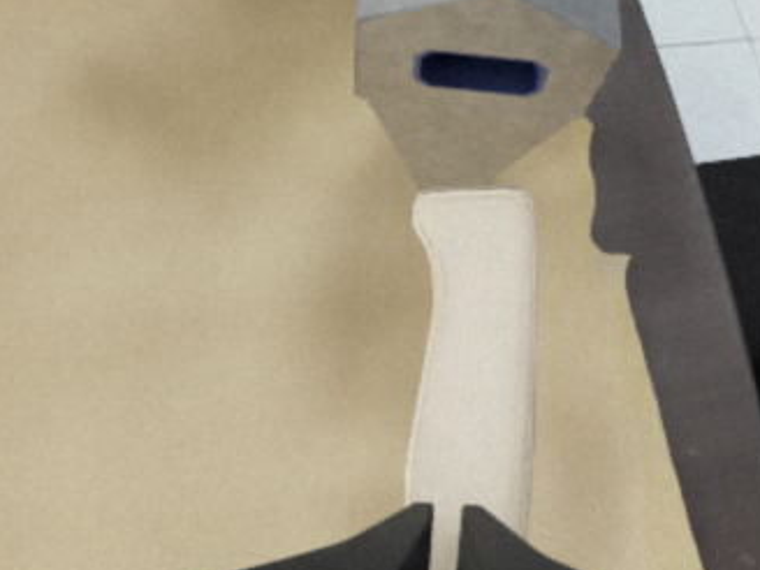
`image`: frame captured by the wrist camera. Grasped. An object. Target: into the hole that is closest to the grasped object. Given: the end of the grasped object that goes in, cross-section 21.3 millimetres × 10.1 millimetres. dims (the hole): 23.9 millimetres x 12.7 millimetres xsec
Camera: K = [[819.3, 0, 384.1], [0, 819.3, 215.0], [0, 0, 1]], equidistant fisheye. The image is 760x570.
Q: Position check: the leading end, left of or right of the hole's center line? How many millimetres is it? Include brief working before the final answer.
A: Leading end at (476, 194), hole at (480, 74)
Gap along the axis ≈ 26.5 mm
Pushed straight in, it lands at (480, 65)
Its miss has a component of 0.5 px right
Scale that way ≈ 5.21 px/mm
Offset = 0.5 / 5.21 = 0.1 mm
Final answer: Right, 0.1 mm
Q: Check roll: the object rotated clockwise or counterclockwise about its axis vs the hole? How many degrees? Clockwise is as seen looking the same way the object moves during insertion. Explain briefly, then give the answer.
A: Across its leading end, its midline runs from (422, 196) to (532, 192)
Matched to the hole, that would run from (421, 188) to (531, 200)
So it's rolled about 18° counterclockwise
Final answer: Counterclockwise, 18°
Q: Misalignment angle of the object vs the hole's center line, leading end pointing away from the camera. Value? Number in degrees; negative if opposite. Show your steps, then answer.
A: If it were straight, the object would be seen about 68° from end-on
It's seen about 61° from end-on
Its back end leans 68 - 61 = 7° toward the camera, so its leading end points away from the camera
Final answer: 7
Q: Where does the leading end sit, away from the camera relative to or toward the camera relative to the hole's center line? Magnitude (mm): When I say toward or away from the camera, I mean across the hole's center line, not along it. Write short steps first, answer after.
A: Leading end at (476, 194), hole at (480, 74)
Gap along the axis ≈ 26.5 mm
Pushed straight in, it lands at (480, 65)
Its miss has a component of 8.8 px toward the camera
Scale that way ≈ 2.66 px/mm
Offset = 8.8 / 2.66 = 3.3 mm
Final answer: Toward, 3.3 mm
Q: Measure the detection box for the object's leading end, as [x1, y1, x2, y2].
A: [418, 180, 533, 207]
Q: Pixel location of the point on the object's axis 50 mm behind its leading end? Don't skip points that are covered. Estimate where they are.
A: (460, 479)
